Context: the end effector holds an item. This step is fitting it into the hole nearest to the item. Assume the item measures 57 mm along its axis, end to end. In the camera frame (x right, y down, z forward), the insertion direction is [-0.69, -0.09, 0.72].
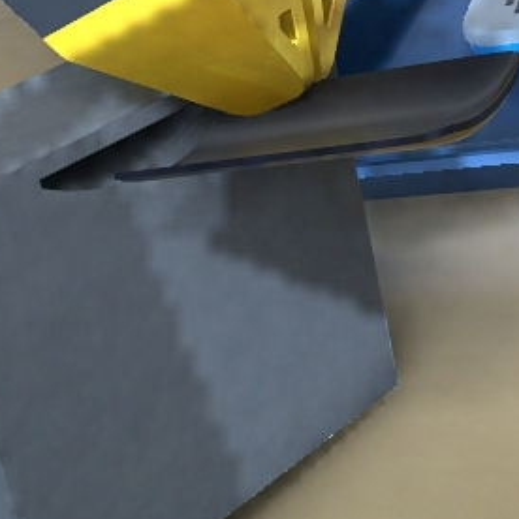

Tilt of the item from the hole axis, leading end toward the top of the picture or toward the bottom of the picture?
down
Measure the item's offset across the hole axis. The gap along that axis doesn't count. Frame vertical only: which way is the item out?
Toward the top
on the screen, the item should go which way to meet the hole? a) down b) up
a
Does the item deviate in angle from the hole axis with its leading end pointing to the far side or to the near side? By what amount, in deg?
11° to the near side
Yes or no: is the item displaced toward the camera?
No
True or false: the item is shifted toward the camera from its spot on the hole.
False
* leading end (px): [177, 148]
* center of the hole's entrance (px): [130, 156]
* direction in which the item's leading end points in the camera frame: [-0.82, 0.11, 0.56]
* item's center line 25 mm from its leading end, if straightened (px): [286, 163]
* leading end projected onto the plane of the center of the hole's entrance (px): [155, 145]
